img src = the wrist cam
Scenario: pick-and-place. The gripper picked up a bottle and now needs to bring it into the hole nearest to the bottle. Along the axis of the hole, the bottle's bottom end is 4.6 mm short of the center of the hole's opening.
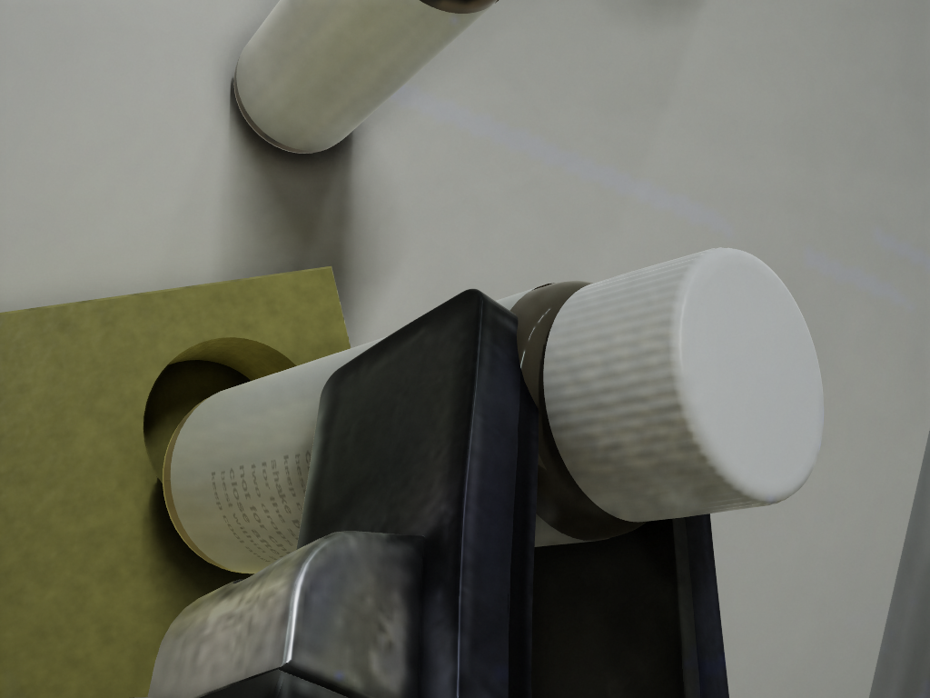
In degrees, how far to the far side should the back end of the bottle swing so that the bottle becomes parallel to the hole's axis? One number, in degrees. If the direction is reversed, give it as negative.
-13
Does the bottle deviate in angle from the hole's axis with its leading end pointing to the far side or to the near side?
near side
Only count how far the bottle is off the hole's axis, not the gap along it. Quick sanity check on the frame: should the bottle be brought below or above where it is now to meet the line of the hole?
Above
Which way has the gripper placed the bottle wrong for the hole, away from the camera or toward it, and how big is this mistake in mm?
Toward the camera, 3.4 mm.
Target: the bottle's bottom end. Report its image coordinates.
(240,481)
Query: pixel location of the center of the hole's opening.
(236,427)
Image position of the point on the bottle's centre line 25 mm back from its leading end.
(357,456)
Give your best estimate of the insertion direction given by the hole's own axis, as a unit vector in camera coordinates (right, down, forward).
[-0.49, 0.19, 0.85]
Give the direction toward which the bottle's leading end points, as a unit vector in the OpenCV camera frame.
[-0.68, 0.20, 0.71]
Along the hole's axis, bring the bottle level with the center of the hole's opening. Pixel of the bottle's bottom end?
(229,484)
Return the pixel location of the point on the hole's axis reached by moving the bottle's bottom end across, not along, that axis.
(247,423)
